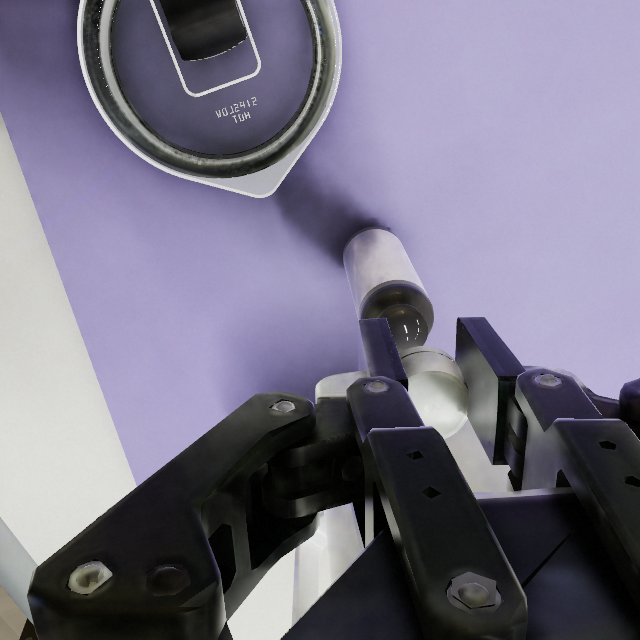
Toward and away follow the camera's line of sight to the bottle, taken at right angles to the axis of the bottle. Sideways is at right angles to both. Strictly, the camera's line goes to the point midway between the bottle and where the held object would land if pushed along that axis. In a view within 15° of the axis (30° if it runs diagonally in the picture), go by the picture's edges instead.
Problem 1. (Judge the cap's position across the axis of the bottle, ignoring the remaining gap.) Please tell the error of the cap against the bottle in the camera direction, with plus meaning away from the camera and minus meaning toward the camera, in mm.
-2 mm
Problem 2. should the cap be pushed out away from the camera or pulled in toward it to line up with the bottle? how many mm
pushed out away from the camera, 2 mm
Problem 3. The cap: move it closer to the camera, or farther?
Farther
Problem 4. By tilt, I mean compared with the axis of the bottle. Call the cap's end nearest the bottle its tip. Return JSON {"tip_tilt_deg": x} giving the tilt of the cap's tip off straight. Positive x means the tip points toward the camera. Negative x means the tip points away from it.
{"tip_tilt_deg": -4}
